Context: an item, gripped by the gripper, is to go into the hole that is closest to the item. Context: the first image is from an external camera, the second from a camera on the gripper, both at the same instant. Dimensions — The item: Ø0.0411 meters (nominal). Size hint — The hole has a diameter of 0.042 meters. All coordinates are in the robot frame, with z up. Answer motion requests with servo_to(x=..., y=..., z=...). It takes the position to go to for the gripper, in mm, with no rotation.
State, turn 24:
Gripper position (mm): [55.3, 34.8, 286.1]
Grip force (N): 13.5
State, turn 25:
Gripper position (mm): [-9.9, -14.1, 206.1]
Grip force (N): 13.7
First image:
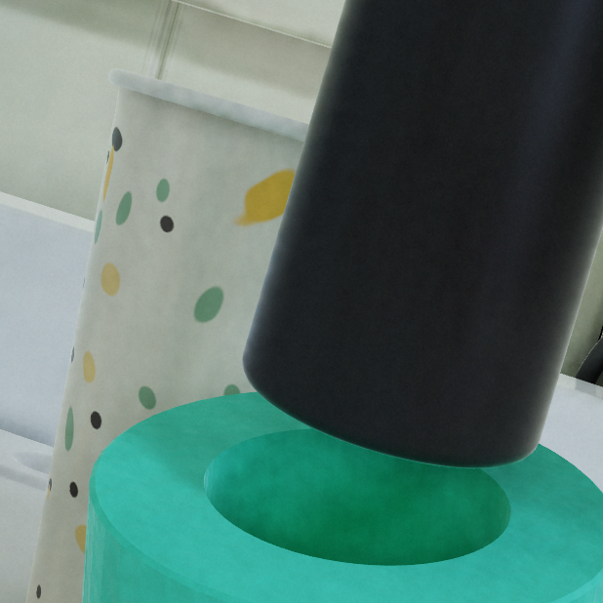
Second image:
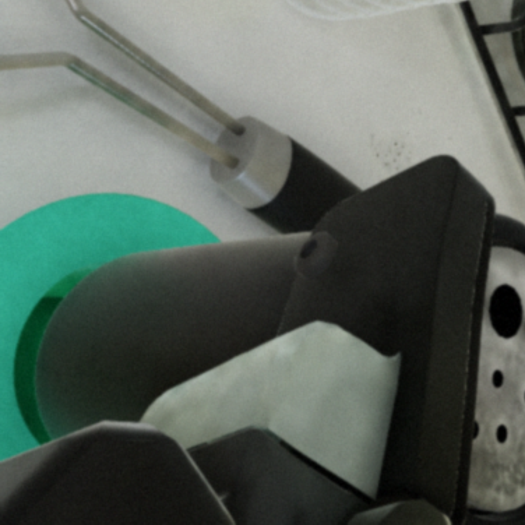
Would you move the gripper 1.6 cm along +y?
servo_to(x=-9.9, y=1.9, z=206.1)
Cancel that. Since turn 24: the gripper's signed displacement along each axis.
[-65.2, -48.9, -80.0]
